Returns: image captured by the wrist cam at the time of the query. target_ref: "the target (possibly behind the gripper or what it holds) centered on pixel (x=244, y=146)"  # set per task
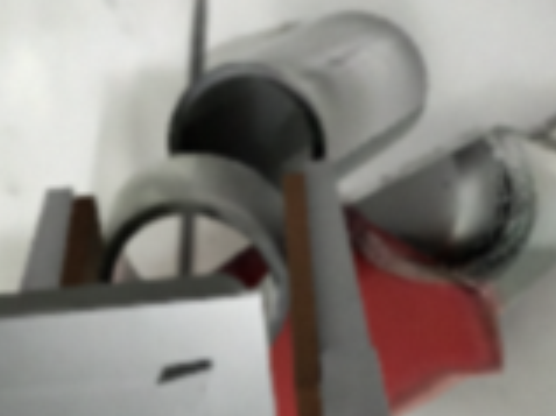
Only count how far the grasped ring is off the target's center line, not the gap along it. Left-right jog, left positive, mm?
-1.1 mm

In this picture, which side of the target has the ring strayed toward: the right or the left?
It has strayed toward the left.

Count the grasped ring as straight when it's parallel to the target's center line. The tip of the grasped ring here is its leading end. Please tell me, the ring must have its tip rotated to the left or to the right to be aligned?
To the right.

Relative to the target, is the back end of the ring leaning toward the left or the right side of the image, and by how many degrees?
Toward the right side, 21 degrees

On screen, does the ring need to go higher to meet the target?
Yes
